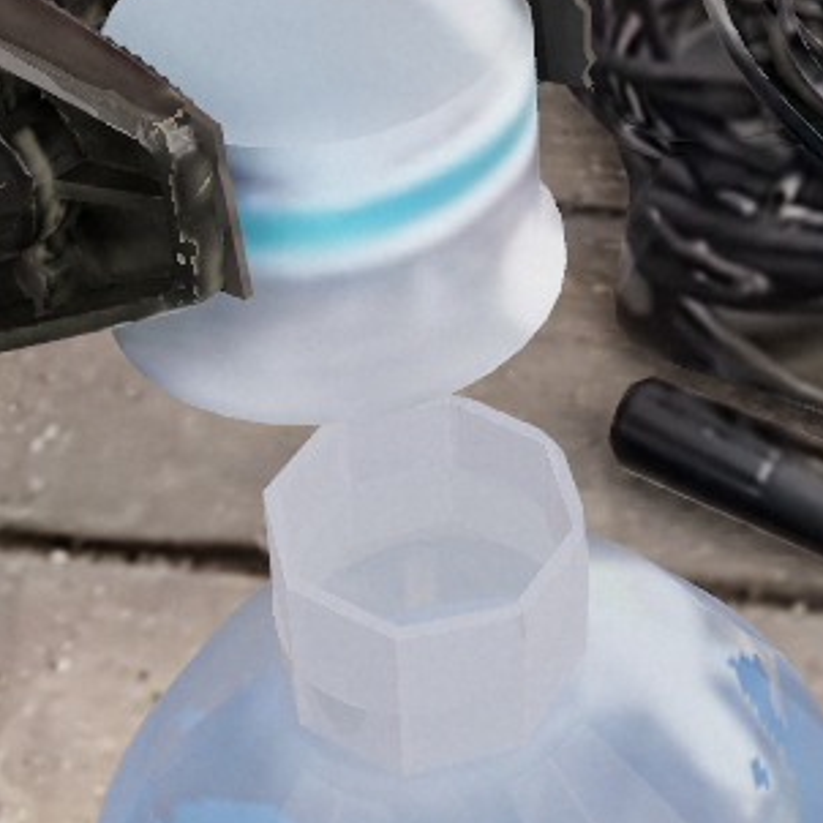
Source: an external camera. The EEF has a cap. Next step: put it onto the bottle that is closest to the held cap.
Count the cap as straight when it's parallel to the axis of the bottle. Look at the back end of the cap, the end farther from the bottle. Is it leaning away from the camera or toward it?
Away
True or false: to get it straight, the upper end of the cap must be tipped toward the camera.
True
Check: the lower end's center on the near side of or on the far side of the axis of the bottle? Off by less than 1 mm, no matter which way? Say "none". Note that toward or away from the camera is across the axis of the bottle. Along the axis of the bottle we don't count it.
near side
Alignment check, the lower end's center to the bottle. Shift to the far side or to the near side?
far side
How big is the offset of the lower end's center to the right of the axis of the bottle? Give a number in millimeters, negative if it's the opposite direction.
-6.0
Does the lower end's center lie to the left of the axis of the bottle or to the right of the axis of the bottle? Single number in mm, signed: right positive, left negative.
-6.0
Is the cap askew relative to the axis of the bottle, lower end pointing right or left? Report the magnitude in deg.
right, 3°
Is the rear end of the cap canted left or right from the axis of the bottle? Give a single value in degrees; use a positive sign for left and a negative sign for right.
3
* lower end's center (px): (335, 270)
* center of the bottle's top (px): (422, 510)
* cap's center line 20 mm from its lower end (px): (307, 50)
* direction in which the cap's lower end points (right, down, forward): [0.07, 0.71, 0.70]
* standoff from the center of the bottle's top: 35.2 mm
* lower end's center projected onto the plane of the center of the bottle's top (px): (354, 565)
